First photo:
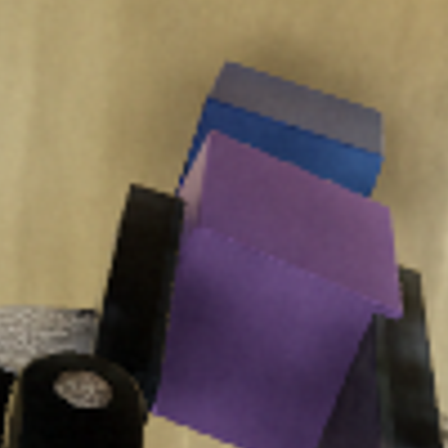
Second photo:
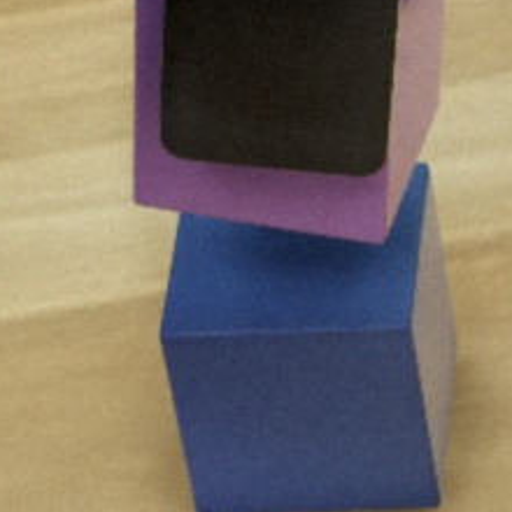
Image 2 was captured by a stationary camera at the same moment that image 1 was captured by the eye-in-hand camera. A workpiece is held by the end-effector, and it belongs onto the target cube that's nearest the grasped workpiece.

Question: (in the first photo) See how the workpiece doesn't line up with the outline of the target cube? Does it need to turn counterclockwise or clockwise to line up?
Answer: counterclockwise
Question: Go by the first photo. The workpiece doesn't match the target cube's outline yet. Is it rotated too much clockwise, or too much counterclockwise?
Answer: It's rotated too much clockwise.
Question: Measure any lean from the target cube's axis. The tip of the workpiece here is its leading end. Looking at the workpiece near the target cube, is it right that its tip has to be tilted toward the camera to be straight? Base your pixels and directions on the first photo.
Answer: No
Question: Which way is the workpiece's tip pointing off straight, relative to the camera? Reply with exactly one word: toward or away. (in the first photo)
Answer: toward
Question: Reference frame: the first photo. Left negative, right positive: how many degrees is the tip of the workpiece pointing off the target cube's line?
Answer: -5°
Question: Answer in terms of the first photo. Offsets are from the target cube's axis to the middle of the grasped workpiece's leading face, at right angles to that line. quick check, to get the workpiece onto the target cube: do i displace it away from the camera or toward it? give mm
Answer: toward the camera, 0.9 mm
